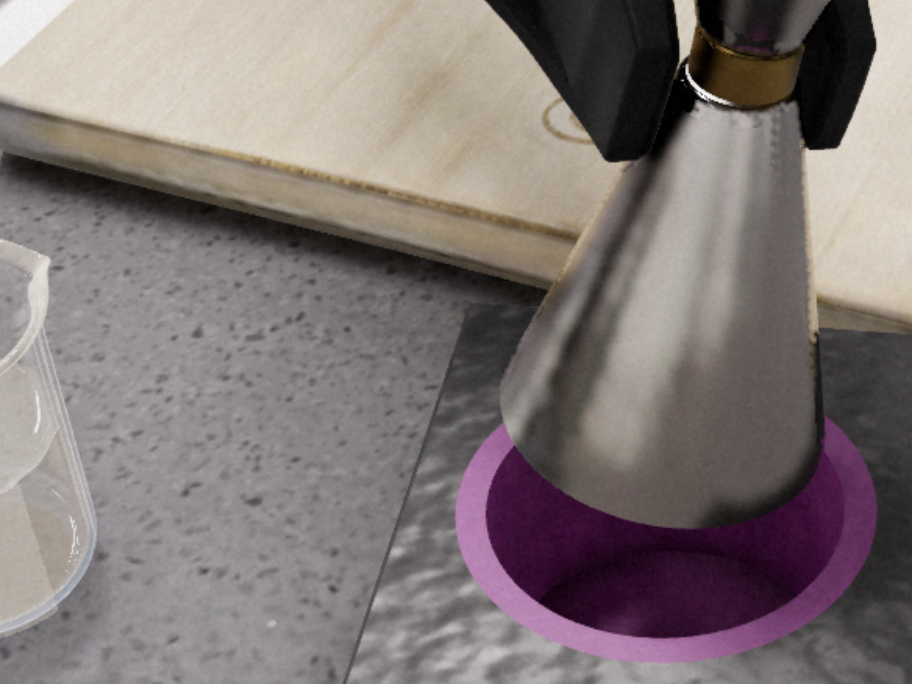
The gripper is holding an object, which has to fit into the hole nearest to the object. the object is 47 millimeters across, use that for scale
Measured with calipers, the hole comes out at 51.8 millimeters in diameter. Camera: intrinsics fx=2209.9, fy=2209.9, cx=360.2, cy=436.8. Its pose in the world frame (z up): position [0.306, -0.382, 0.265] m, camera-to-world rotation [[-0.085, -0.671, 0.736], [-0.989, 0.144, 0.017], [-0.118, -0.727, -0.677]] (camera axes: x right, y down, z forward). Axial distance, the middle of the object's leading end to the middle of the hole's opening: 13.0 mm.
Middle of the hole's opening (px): (663, 504)
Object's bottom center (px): (661, 412)
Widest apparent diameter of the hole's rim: 358 px
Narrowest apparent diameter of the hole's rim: 251 px
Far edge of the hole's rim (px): (658, 385)
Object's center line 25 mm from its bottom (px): (693, 278)
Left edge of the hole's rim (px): (485, 510)
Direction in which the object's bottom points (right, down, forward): [-0.08, 0.72, 0.69]
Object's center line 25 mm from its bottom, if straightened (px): (657, 277)
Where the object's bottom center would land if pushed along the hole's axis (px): (663, 476)
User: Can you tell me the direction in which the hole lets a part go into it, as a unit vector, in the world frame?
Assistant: [0.00, 0.00, -1.00]
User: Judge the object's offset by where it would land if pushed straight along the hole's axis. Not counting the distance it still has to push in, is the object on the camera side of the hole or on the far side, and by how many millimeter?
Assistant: On the far side, 5.8 mm.
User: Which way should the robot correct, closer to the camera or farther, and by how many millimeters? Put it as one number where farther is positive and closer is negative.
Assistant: -5.8 mm
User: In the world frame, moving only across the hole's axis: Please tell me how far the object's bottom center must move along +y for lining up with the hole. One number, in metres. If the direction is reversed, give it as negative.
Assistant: 0.0012
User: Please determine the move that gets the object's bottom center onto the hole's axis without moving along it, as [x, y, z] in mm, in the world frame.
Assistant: [-5.7, 1.2, 0.0]
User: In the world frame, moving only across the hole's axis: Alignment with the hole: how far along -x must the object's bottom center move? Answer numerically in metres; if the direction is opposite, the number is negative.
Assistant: 0.0057
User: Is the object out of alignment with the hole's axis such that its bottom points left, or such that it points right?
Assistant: Left
